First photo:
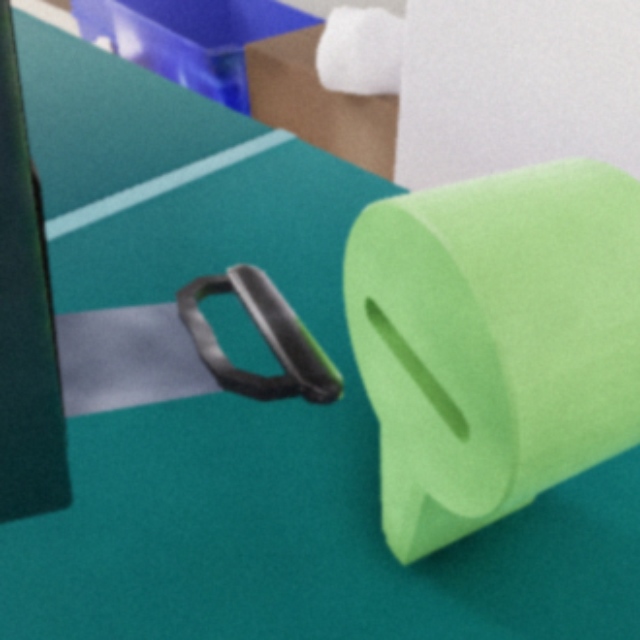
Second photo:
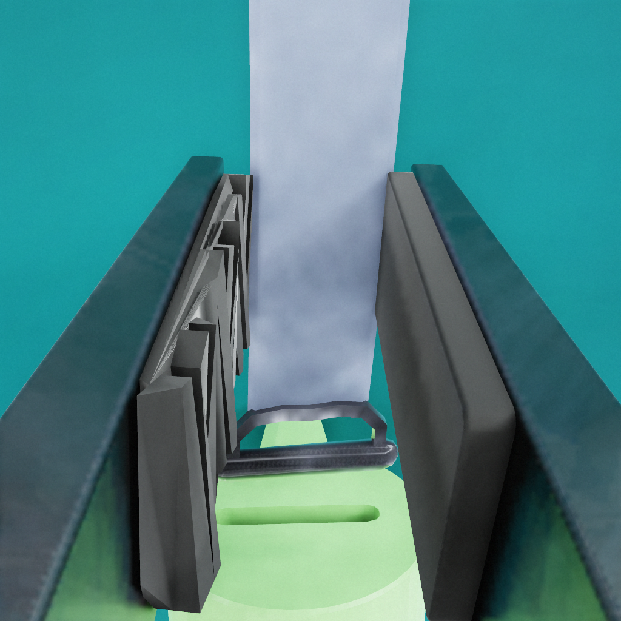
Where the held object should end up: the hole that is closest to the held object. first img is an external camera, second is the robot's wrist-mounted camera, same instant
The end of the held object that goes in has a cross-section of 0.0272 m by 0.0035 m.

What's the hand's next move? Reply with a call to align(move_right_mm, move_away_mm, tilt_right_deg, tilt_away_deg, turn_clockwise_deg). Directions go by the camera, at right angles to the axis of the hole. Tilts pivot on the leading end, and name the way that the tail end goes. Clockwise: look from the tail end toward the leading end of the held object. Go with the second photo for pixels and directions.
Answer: align(-1.5, 12.2, 0, 10, 4)
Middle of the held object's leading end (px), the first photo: [297, 323]
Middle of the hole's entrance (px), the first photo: [411, 363]
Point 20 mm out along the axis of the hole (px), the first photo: [275, 411]
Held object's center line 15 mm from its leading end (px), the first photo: [165, 345]
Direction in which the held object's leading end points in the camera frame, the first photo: [0.85, -0.16, 0.50]
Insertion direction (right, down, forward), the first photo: [0.88, -0.28, 0.38]
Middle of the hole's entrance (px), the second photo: [296, 514]
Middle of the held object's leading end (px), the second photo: [305, 472]
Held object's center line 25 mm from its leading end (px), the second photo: [303, 324]
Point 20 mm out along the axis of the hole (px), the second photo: [294, 409]
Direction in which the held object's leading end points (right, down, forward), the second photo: [0.01, 0.88, 0.47]
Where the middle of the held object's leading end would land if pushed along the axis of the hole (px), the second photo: [306, 562]
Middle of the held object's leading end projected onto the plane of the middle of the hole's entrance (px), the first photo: [414, 289]
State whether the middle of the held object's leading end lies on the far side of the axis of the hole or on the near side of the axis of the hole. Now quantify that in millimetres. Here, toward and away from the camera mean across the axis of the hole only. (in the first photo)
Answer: 8.0 mm to the near side
